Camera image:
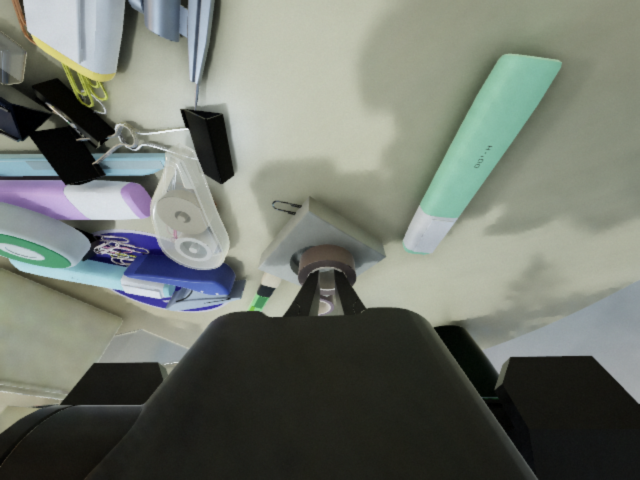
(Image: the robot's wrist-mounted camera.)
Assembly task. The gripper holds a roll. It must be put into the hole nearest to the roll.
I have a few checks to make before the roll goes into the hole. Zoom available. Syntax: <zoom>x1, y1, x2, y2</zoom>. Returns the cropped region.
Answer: <zoom>250, 190, 410, 350</zoom>
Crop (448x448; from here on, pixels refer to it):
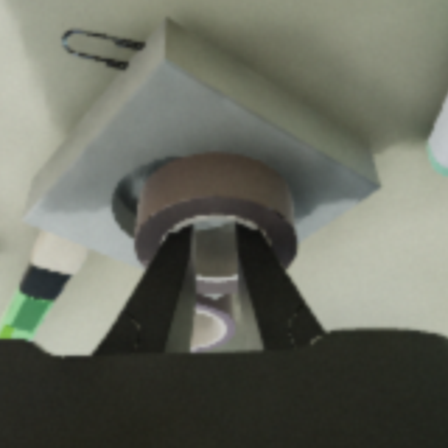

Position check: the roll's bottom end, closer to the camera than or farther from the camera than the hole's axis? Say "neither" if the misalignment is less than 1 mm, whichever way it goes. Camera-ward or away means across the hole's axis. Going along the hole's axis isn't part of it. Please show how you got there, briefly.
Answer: Leading end at [215, 205], hole at [188, 209]
Gap along the axis ≈ 1.3 mm
Pushed straight in, it lands at [215, 201]
Its miss has a component of 8.1 px closer to the camera
Scale that way ≈ 2.33 px/mm
Offset = 8.1 / 2.33 = 3.5 mm
Answer: Closer

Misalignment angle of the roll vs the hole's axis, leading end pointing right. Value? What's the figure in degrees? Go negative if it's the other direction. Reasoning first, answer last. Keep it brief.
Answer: Leading end at [215, 205]
10 mm back along its center line: [215, 235]
If it were straight, that would be at [216, 235]
The difference has a component of 0.6 px left
At about 3.89 px/mm, that's 0.6 / 3.89 = 0.2 mm
Its tail end leans asin(0.2 / 10) = 1° that way, so its leading end points right
Answer: 1
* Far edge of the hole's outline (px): [189, 254]
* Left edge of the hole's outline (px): [111, 210]
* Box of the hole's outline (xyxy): [111, 156, 265, 254]
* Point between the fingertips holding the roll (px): [217, 229]
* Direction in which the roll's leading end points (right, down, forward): [0.02, -0.69, 0.73]
